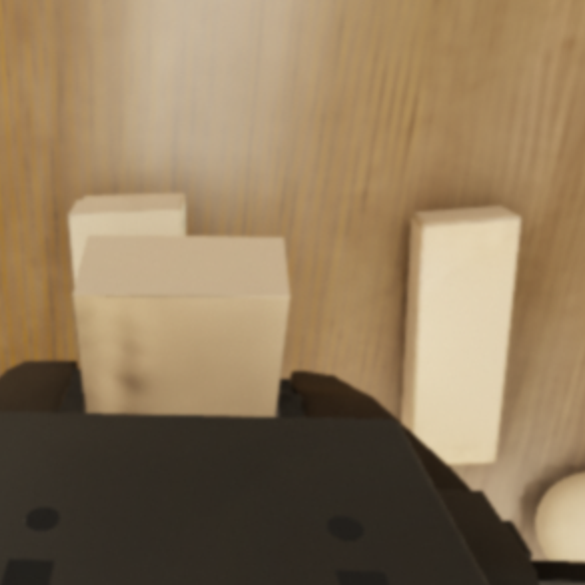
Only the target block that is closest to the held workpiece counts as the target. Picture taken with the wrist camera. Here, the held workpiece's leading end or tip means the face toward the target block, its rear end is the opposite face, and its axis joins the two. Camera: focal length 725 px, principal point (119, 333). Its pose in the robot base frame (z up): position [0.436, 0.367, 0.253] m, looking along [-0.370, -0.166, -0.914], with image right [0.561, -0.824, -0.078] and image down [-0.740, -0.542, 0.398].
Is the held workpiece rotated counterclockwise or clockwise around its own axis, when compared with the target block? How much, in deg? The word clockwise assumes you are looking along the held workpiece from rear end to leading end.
Clockwise, 2.4°
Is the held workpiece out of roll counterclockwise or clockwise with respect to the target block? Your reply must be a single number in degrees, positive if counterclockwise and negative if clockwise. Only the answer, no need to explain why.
-2.4
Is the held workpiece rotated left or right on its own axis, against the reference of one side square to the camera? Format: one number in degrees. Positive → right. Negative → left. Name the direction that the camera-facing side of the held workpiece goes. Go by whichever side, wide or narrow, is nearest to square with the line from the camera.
0.4
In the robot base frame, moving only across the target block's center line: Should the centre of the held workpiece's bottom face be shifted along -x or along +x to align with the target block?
-x
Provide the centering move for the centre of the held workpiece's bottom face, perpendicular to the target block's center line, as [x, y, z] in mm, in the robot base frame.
[-23.3, 0.0, 0.0]
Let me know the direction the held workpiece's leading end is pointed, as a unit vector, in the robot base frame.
[0.22, 0.15, -0.96]
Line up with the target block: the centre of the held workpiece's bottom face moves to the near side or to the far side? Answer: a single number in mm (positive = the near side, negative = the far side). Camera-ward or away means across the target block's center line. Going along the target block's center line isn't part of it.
-20.1
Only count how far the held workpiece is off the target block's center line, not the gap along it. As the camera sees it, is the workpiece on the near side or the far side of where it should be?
the near side
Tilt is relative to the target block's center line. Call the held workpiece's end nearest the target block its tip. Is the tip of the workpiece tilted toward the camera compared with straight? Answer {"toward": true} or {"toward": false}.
{"toward": true}
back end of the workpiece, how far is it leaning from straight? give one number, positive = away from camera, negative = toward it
+15.4°
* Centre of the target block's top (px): (130, 319)
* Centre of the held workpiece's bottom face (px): (179, 389)
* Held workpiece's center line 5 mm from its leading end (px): (179, 410)
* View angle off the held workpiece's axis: 43.3°
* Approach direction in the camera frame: [0.08, -0.40, 0.91]
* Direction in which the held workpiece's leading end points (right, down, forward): [0.07, -0.63, 0.77]
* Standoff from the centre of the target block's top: 76.2 mm
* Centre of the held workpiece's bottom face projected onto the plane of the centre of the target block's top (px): (180, 254)
